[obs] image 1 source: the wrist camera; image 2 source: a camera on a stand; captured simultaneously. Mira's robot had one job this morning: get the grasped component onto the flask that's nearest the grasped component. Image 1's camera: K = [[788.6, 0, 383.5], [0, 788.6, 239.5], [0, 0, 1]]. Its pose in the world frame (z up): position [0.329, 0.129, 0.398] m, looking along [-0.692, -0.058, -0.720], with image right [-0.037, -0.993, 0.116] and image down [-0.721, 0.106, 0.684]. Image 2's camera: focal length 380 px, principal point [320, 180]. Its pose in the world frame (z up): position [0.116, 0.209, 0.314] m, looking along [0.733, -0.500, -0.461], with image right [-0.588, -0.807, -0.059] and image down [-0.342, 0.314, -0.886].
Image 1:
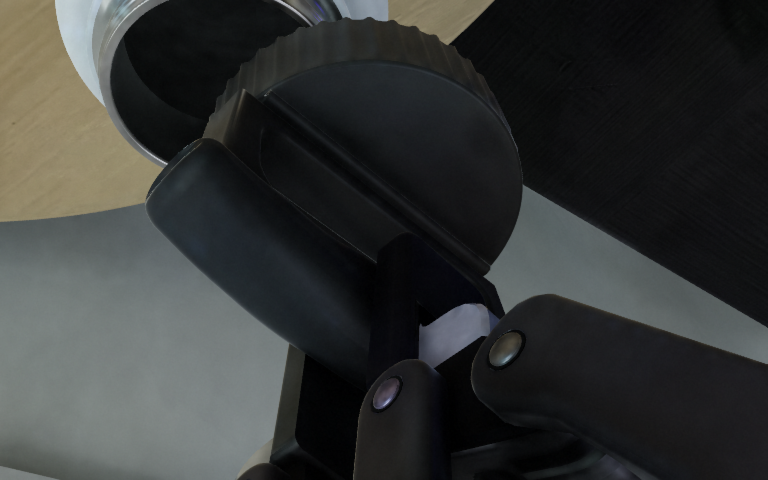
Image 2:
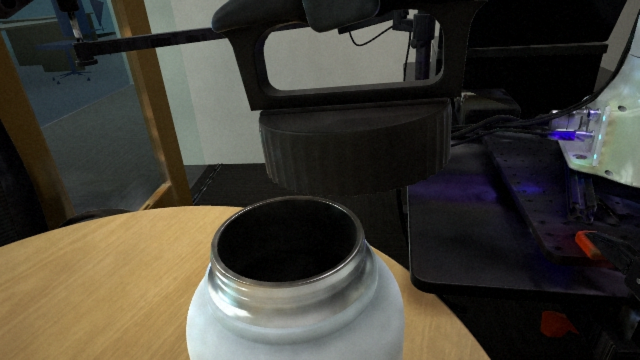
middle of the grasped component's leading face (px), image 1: [356, 158]
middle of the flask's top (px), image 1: [224, 94]
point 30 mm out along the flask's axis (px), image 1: [220, 170]
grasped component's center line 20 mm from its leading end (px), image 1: [363, 208]
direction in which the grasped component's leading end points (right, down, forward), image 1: [-0.10, -0.61, 0.78]
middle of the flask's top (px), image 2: [288, 232]
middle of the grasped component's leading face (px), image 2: [356, 157]
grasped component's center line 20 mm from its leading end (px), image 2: [351, 105]
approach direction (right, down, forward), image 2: [0.06, 0.89, 0.46]
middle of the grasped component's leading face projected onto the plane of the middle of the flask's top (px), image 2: [356, 210]
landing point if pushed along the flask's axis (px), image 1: [347, 100]

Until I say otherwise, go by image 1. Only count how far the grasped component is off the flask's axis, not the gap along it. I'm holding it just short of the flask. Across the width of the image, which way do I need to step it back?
To the left.

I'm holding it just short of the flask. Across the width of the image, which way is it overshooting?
To the right.

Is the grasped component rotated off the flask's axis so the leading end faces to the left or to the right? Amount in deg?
1° right

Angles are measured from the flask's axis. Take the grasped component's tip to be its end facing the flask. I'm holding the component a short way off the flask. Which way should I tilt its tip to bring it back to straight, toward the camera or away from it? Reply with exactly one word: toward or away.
toward

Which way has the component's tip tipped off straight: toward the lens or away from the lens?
Away from the lens, by 6°.

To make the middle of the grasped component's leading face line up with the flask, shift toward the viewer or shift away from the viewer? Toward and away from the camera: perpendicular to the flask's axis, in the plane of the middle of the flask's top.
toward
